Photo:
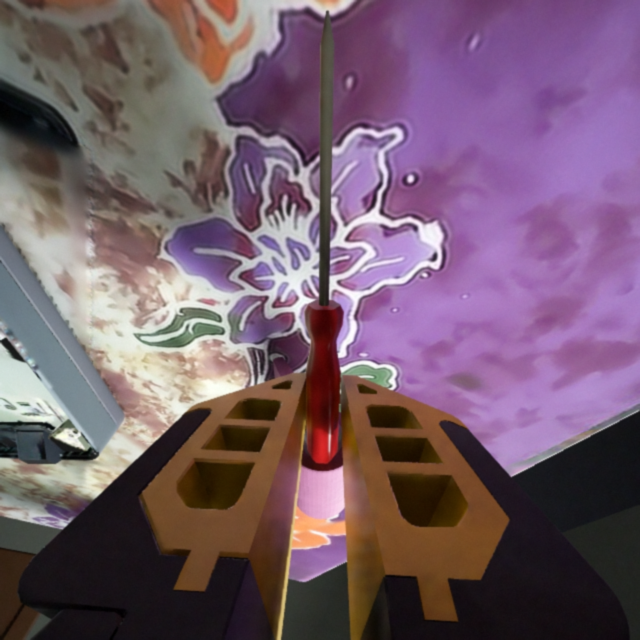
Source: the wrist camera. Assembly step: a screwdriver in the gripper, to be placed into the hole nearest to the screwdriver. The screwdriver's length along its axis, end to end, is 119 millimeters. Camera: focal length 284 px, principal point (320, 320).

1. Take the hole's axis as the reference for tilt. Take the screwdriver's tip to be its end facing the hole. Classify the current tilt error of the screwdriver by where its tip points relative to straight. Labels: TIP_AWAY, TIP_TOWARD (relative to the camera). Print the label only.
TIP_TOWARD

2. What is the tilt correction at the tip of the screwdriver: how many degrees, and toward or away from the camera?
12° away from the camera

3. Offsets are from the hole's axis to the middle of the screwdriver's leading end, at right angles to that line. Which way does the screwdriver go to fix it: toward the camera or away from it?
Away from the camera, 9.5 mm.

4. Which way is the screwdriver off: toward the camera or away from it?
Toward the camera, 9.5 mm.

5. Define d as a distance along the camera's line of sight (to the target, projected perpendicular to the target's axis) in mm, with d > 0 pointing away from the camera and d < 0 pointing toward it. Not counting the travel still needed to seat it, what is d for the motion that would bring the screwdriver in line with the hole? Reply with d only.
9.5
